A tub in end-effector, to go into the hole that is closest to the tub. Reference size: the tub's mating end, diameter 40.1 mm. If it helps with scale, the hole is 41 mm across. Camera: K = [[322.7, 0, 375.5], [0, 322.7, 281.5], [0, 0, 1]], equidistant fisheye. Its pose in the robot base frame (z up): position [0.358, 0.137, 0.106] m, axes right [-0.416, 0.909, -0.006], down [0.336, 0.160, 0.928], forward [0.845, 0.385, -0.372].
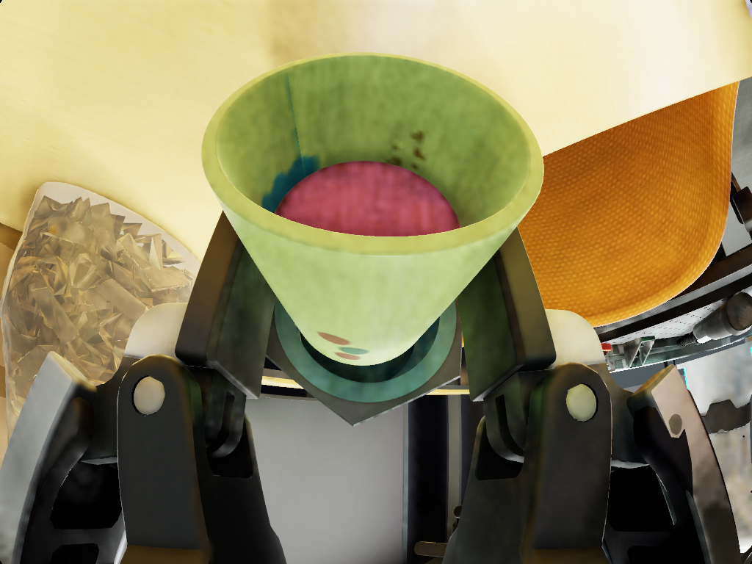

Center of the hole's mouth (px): [368, 307]
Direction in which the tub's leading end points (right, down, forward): [-0.07, 0.48, 0.87]
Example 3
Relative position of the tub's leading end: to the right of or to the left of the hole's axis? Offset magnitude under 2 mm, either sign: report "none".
Left
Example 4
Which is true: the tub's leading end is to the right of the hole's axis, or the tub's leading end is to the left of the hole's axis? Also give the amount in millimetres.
2 mm left
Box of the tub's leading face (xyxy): [294, 244, 428, 366]
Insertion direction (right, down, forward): [-0.15, 0.37, 0.92]
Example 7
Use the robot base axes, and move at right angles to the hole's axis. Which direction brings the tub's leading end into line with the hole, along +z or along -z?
+z
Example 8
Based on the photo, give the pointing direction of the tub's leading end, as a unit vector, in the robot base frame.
[0.93, 0.35, 0.12]
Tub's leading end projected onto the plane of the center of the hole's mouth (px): [360, 303]
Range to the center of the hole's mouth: 8.8 cm
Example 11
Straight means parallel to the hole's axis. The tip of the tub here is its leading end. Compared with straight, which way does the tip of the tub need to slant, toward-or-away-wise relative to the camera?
Away from the camera
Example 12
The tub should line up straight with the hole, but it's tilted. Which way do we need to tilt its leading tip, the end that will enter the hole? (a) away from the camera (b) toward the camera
a
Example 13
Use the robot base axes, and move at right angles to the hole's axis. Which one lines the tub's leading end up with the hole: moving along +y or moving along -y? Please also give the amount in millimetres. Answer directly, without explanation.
2 mm +y
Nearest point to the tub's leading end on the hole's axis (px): [369, 304]
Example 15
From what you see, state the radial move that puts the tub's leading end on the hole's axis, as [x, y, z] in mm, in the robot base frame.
[-0.6, 2.1, 1.0]
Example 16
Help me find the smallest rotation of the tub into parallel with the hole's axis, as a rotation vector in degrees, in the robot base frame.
[-2, 7, -5]
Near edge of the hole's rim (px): [341, 377]
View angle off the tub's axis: 26°
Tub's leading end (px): [361, 300]
